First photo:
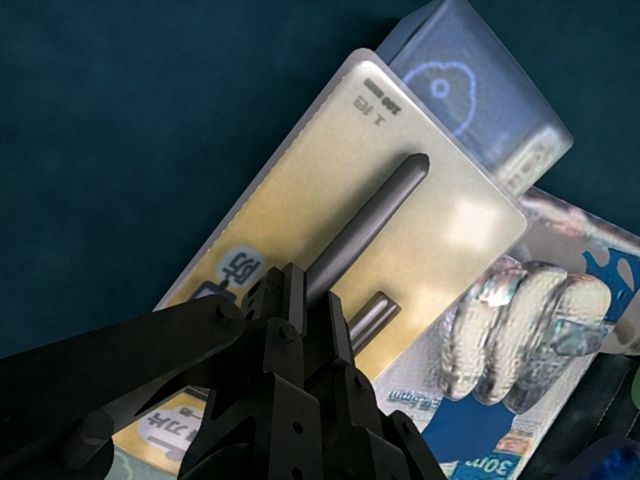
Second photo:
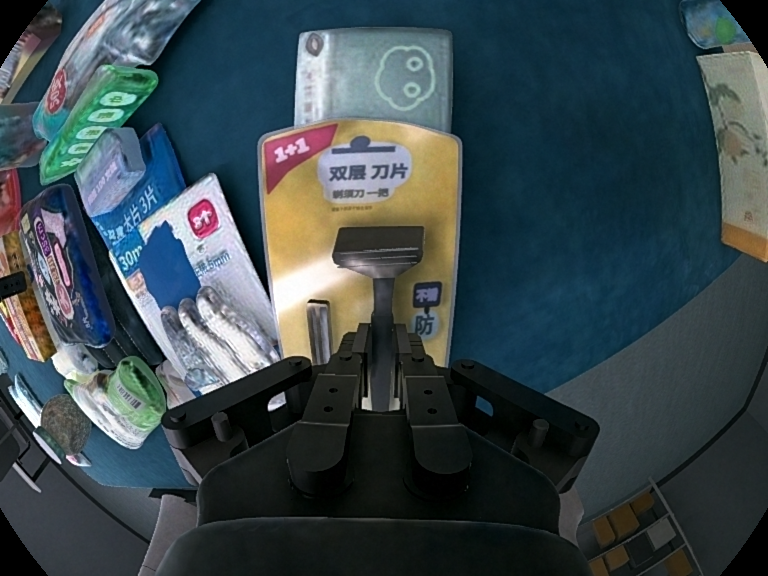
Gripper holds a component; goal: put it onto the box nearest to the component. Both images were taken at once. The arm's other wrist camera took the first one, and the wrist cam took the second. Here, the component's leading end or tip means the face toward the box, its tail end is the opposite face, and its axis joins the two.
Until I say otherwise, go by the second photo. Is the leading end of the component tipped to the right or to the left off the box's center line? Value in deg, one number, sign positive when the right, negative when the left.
0

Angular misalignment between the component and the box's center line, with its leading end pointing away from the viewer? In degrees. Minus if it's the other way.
0

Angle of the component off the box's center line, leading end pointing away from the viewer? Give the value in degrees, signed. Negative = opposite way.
0

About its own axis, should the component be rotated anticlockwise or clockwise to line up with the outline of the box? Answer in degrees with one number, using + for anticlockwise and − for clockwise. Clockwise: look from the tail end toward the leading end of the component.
-2

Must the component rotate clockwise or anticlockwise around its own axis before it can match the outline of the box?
Clockwise

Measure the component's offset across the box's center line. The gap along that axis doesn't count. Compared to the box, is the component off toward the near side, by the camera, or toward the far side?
Toward the far side, 8.4 mm.

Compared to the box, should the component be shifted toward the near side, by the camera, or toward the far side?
Toward the near side, 8.4 mm.

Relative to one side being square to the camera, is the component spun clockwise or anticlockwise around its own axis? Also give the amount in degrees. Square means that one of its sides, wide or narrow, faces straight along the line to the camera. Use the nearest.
Anticlockwise, 9 degrees

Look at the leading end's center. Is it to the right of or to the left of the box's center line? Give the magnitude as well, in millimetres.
Left, 0.8 mm

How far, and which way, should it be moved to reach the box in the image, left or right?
0.8 mm right
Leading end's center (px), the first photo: (293, 324)
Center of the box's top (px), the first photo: (276, 331)
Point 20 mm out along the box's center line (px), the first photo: (278, 361)
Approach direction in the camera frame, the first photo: [-0.13, -0.34, 0.93]
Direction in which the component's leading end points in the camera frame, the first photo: [-0.13, -0.35, 0.93]
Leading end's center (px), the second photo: (362, 310)
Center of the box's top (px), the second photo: (366, 293)
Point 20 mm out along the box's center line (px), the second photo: (364, 310)
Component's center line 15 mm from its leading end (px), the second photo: (360, 323)
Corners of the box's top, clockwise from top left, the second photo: (294, 28), (454, 30), (416, 456), (317, 452)
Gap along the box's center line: 3.5 mm
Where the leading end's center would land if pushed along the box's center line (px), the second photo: (363, 307)
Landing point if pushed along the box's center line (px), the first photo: (292, 320)

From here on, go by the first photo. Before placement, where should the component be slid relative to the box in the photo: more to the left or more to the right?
It should be slid more to the left.

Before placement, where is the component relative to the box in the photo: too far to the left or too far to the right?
It's too far to the right.
